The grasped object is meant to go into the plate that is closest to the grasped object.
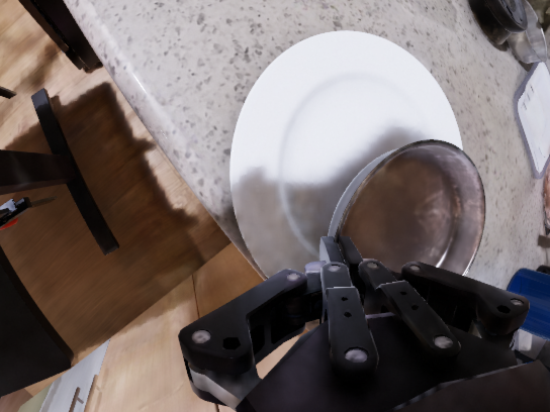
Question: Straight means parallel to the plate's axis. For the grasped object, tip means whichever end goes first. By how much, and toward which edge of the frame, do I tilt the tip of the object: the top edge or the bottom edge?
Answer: 9° toward the bottom edge

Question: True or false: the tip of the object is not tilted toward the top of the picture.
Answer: False

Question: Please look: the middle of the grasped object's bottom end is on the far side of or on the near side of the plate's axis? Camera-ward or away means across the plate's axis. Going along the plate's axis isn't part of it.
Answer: far side

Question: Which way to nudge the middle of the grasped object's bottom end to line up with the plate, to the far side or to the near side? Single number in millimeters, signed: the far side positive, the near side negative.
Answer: -11.0

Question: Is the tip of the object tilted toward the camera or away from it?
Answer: away
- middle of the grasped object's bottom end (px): (400, 231)
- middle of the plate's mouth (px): (379, 173)
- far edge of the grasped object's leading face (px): (449, 236)
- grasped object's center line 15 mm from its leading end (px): (412, 238)
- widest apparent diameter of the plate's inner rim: 270 px
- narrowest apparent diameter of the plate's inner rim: 221 px
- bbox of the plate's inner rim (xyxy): [239, 37, 460, 307]
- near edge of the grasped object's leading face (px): (331, 223)
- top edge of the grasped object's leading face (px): (419, 153)
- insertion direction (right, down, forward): [-0.29, -0.08, 0.95]
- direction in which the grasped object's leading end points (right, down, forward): [-0.21, -0.23, 0.95]
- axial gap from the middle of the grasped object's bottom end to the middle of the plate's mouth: 20.2 mm
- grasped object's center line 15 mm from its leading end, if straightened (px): (414, 235)
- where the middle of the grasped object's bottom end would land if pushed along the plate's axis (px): (382, 226)
